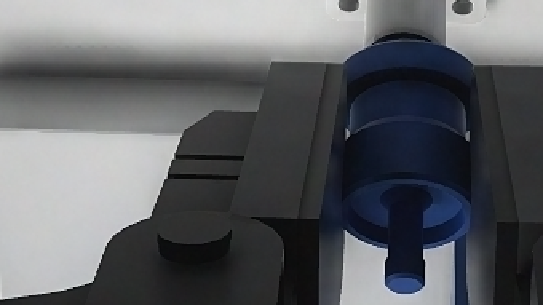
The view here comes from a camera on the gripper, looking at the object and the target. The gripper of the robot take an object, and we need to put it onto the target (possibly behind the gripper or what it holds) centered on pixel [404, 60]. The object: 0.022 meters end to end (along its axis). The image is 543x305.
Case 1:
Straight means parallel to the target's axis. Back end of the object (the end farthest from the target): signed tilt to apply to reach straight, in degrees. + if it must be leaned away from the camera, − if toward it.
-9°

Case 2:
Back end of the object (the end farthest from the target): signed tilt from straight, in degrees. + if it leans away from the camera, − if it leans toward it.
9°

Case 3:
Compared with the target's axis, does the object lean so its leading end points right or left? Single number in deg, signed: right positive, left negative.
-1

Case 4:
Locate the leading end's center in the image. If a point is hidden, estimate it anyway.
(408, 81)

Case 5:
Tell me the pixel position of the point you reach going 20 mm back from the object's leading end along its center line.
(405, 261)

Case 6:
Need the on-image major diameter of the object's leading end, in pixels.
147 px

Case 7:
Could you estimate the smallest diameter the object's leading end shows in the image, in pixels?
86 px

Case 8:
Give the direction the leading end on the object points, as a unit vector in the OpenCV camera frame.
[0.02, -0.75, 0.66]

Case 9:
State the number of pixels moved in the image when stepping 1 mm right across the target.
10.0

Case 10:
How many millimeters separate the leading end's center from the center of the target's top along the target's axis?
2.9 mm

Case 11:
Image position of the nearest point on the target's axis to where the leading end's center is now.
(403, 81)

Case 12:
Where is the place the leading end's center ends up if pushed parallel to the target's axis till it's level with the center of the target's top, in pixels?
(408, 60)
